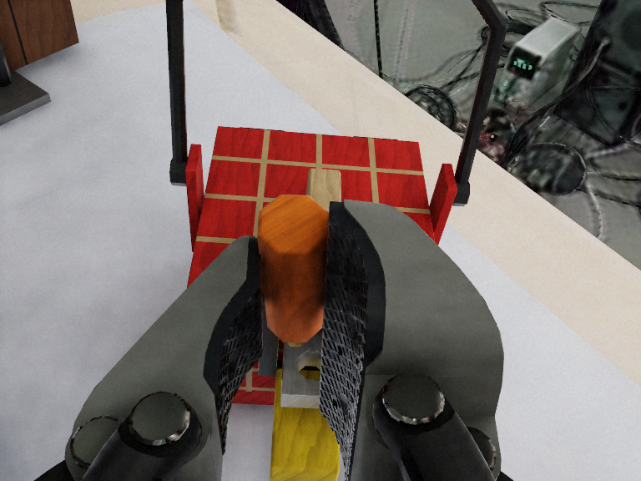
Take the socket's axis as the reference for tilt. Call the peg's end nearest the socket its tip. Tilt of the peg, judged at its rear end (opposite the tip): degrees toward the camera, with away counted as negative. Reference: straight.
13°

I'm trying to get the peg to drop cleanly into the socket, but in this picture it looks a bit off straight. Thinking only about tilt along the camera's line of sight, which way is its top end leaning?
Toward the camera

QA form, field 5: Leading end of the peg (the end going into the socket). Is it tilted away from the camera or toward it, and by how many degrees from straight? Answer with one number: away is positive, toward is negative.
13°

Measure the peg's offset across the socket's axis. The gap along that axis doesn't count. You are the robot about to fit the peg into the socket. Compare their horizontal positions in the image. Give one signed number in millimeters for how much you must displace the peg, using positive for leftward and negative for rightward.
-5 mm

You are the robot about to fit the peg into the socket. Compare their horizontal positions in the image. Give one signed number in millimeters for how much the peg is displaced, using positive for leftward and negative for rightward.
+5 mm

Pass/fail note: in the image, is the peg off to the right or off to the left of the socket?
Off to the left

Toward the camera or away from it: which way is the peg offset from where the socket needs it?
Away

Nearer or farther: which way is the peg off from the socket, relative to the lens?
Farther

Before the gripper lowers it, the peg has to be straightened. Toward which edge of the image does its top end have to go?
Right
